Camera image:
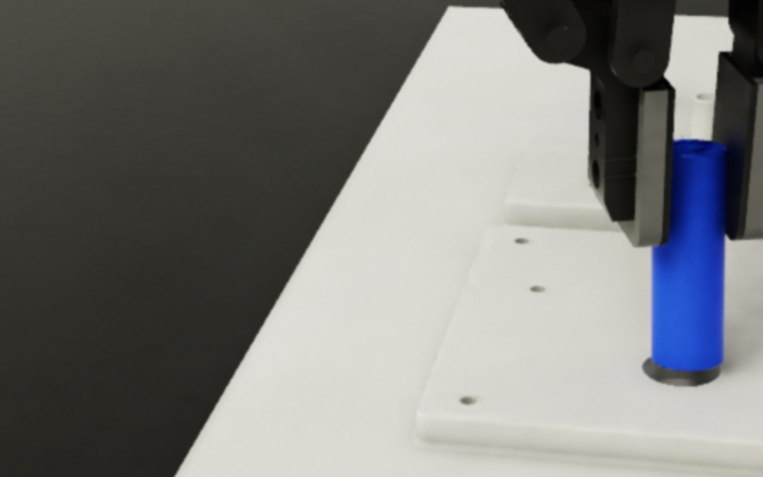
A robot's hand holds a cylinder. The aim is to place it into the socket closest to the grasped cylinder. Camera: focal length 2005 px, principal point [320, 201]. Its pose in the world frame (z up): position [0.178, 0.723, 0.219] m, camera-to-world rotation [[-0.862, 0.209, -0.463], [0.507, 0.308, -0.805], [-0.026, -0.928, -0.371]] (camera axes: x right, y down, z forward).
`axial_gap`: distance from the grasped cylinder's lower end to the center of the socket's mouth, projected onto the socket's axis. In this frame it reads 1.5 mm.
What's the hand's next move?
Swing the cylinder's upper end 2° right and 7° towards the camera, pivoting on its leading end. Move the cylinder 1 mm left and 1 mm towards the camera. Then slide it straight in.
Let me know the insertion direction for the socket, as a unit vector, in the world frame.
[0.00, 0.00, -1.00]
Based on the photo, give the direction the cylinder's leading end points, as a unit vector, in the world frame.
[0.05, 0.12, -0.99]
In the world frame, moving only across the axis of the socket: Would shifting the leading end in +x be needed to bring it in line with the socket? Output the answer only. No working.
Yes
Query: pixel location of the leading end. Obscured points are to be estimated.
[687, 360]
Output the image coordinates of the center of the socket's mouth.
[681, 368]
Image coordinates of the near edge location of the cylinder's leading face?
[686, 372]
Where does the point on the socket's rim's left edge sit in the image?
[642, 366]
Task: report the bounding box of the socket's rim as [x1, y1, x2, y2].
[642, 351, 720, 385]
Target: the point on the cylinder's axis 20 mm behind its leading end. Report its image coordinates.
[688, 274]
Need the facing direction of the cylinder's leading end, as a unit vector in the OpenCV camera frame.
[0.04, 0.97, 0.25]
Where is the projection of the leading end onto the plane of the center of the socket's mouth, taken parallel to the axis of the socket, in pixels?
[687, 366]
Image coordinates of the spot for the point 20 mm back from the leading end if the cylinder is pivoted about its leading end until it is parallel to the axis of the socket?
[691, 278]
